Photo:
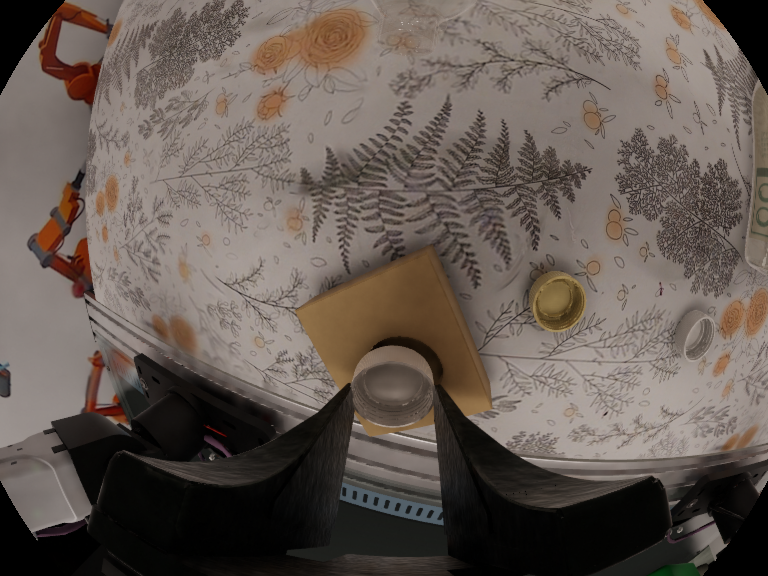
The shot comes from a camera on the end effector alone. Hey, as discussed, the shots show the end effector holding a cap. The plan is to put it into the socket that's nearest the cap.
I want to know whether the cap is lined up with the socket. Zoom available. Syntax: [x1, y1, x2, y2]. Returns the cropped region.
[330, 290, 480, 440]
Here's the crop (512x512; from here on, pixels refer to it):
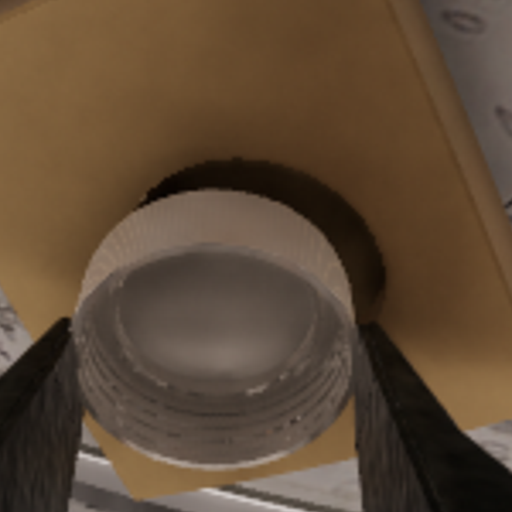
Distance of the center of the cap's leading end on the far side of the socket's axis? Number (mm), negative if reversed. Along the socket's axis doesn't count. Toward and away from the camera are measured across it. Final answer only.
+3
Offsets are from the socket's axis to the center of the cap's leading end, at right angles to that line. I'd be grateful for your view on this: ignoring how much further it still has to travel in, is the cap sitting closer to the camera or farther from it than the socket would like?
farther
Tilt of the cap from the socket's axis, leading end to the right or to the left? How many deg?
left, 10.7 degrees
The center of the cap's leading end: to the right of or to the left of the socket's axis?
left
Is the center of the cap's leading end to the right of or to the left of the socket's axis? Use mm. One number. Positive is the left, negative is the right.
+4
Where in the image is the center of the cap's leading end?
(216, 299)
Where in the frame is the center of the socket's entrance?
(250, 279)
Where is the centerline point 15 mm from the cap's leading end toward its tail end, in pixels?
(213, 360)
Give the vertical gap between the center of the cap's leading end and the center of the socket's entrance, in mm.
4 mm
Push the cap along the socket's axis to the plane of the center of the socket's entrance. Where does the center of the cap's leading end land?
(222, 284)
